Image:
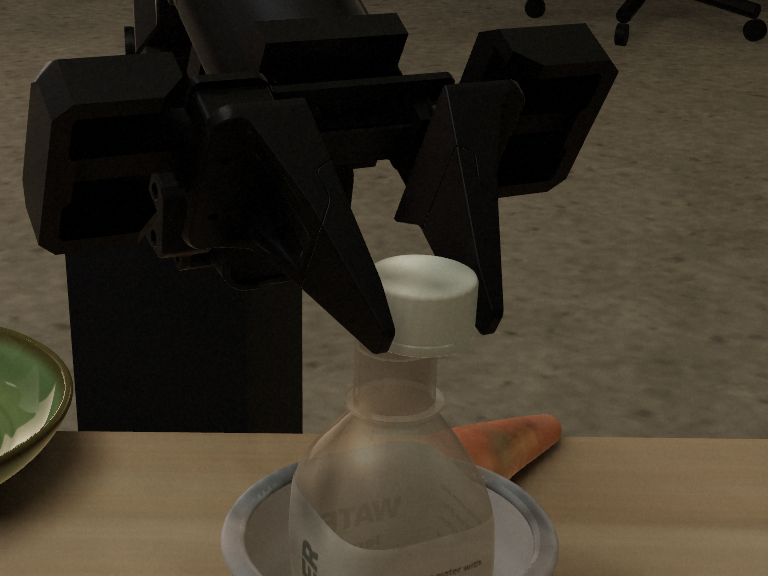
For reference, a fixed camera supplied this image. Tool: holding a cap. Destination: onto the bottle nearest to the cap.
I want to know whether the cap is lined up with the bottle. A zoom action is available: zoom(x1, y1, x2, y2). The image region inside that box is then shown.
zoom(290, 220, 520, 450)
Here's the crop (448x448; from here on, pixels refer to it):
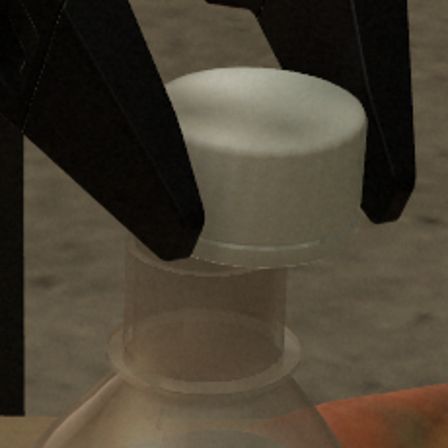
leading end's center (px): [251, 221]
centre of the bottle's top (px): [207, 239]
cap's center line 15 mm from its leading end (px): [257, 130]
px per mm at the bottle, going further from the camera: 2.8
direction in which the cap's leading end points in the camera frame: [-0.05, 0.92, 0.40]
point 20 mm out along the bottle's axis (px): [210, 118]
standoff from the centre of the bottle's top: 0.004 m
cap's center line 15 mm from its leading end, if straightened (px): [254, 129]
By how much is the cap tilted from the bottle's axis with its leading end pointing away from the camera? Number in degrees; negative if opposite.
0
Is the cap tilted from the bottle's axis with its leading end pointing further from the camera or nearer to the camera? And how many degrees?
0°
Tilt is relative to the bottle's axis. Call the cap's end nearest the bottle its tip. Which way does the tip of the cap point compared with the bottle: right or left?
Left
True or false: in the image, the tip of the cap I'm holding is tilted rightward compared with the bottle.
False
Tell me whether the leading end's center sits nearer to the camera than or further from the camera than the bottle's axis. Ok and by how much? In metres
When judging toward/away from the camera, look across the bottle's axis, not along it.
nearer, 0.001 m
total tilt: 2°
